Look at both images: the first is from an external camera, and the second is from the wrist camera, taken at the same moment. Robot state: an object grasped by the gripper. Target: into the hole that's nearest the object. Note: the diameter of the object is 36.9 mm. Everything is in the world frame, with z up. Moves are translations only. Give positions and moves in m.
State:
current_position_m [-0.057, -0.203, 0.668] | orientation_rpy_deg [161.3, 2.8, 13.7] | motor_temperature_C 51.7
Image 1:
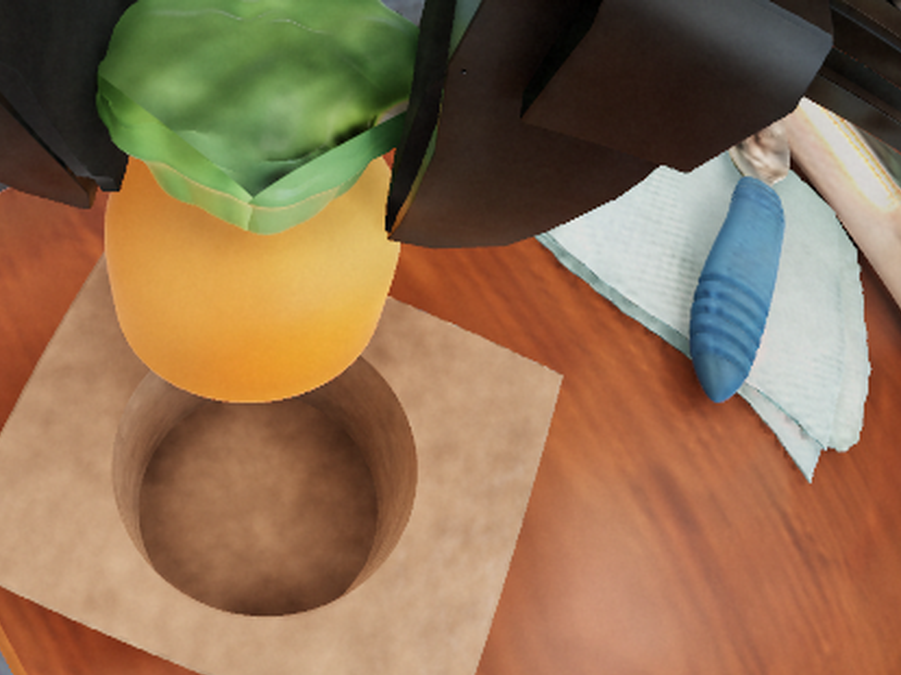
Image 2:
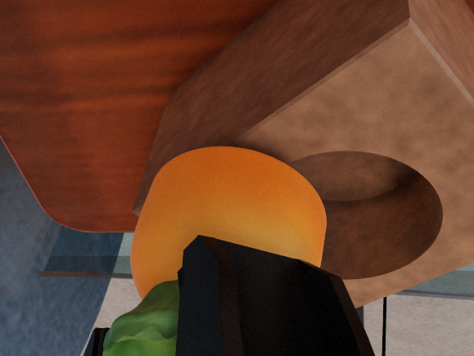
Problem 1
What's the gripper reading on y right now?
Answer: -0.203 m
